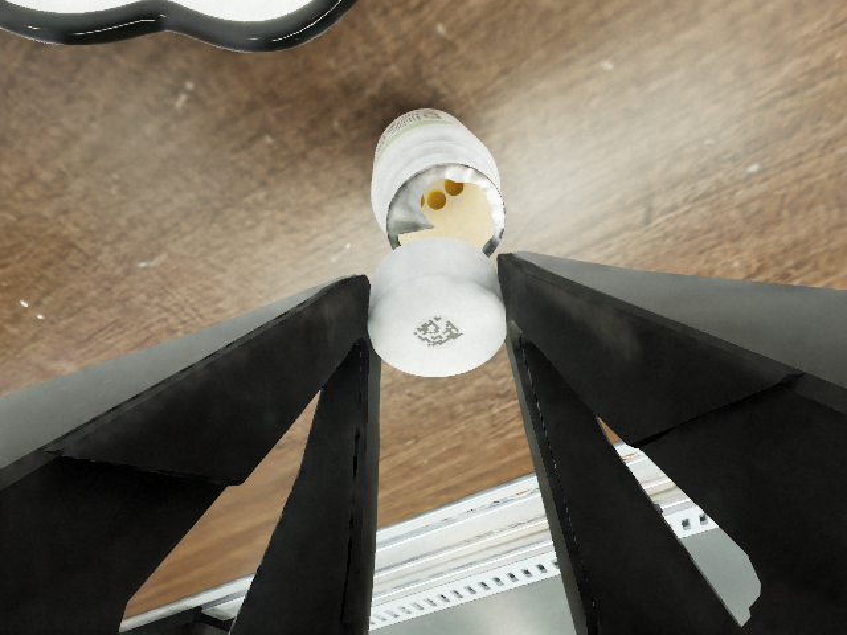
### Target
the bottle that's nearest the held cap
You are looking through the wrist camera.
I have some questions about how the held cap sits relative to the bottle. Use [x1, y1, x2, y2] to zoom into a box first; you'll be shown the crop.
[260, 90, 600, 430]
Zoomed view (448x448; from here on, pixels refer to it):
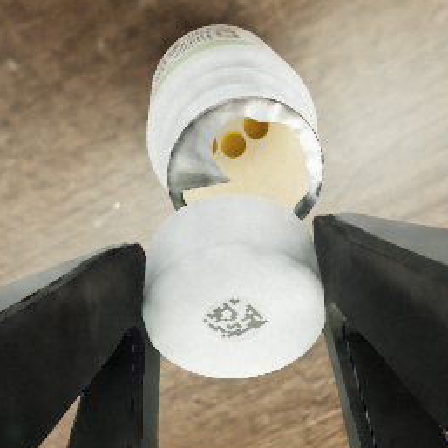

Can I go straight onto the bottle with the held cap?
Not yet. Tilt the held cap's rear end 5 deg right and 6 deg closer to the camera, pivoting on its leading end. Shift the held cap 5 mm right and 12 mm closer to the camera. Then slide it straight on.

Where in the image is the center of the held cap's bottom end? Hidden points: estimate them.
[231, 266]

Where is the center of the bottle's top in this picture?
[246, 180]

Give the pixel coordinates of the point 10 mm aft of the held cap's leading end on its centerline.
[234, 311]

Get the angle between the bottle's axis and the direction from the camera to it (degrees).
23 deg

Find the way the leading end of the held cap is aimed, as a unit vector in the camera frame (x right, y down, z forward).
[-0.02, -0.66, 0.75]

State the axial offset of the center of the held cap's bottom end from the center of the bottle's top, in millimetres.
2 mm

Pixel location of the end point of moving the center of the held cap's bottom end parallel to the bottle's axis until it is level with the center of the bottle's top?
[229, 259]
